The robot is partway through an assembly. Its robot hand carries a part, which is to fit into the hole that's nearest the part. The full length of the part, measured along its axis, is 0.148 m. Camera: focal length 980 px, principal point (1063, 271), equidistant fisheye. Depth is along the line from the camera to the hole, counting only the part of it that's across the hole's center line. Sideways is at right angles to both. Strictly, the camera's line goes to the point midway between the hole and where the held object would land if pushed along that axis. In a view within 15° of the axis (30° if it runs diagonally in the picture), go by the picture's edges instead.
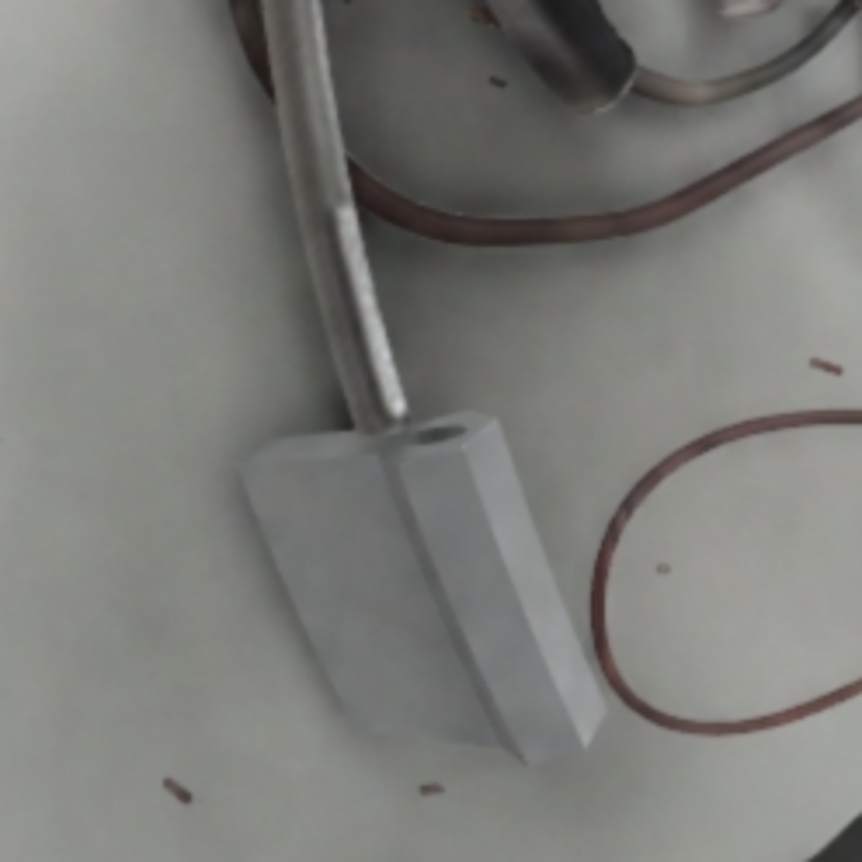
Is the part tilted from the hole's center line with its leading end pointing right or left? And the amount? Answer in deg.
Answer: 0.6° left
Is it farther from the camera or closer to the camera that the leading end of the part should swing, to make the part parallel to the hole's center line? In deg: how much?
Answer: 0.7° closer
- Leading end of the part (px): (387, 439)
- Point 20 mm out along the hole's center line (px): (394, 301)
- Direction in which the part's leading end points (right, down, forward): [0.12, 0.96, 0.25]
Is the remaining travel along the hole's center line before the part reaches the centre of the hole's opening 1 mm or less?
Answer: Yes
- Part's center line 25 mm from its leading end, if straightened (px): (338, 273)
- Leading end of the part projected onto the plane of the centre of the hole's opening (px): (388, 444)
